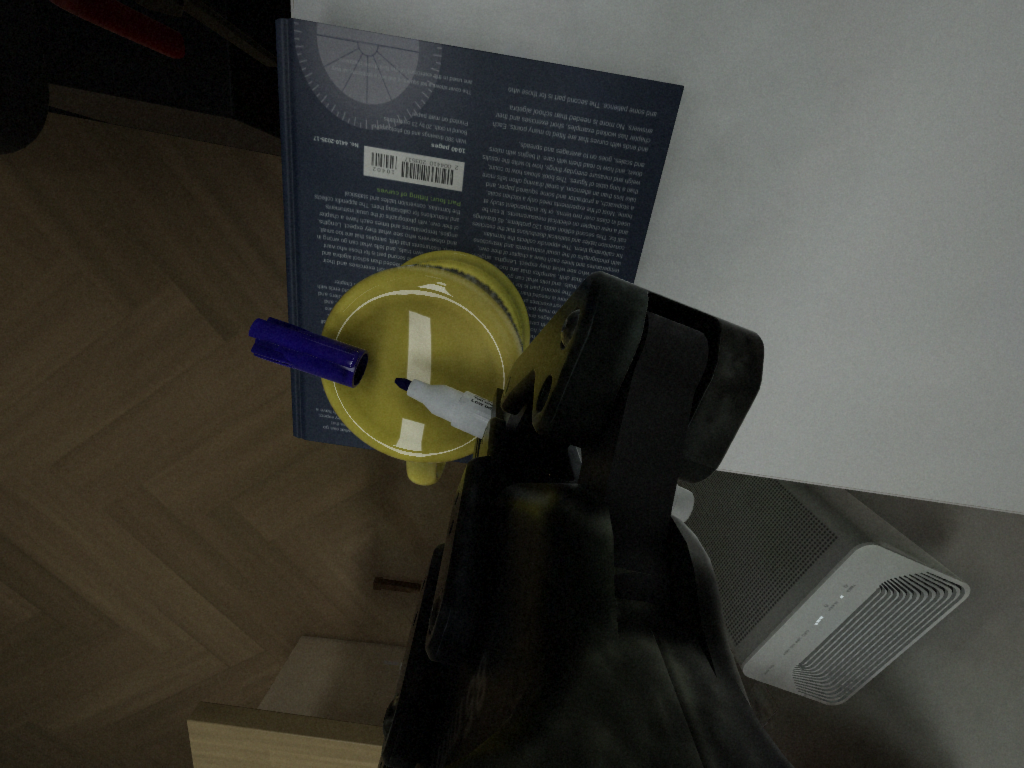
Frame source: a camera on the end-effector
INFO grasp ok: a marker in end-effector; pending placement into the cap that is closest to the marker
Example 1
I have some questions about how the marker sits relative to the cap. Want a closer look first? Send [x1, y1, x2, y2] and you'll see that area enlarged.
[340, 320, 480, 460]
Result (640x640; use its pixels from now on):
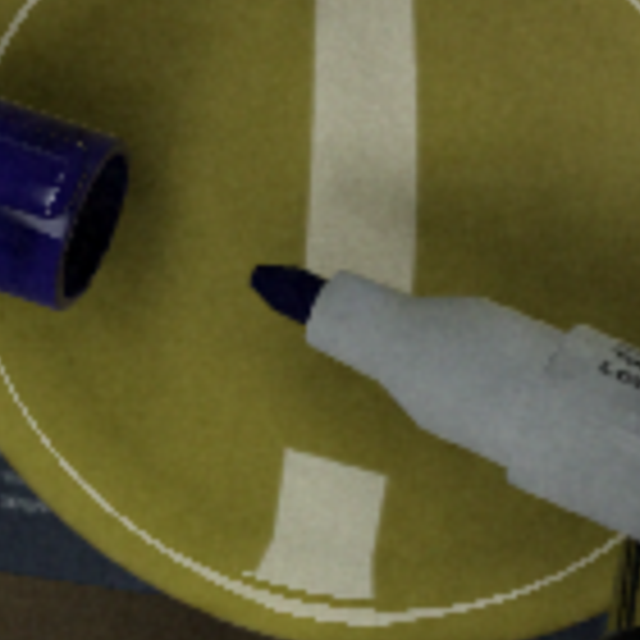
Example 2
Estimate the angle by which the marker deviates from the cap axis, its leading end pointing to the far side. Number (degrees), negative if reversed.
11
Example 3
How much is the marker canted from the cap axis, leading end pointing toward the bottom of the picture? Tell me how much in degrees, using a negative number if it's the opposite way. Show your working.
Leading end at (250, 273)
30 mm back along its center line: (561, 410)
If it were straight, that would be at (578, 382)
The difference has a component of 31.4 px toward the bottom of the picture
At about 11.48 px/mm, that's 31.4 / 11.48 = 2.7 mm
Its back end leans asin(2.7 / 30) = 5° that way, so its leading end points toward the top of the picture
So: -5
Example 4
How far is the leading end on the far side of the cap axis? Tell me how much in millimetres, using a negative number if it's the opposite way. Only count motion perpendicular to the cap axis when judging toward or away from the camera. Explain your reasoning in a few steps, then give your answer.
Leading end at (250, 273), cap at (95, 225)
Gap along the axis ≈ 13.2 mm
Pushed straight in, it lands at (100, 223)
Its miss has a component of 4.7 px to the far side
Scale that way ≈ 2.89 px/mm
Offset = 4.7 / 2.89 = 1.6 mm
So: 1.6
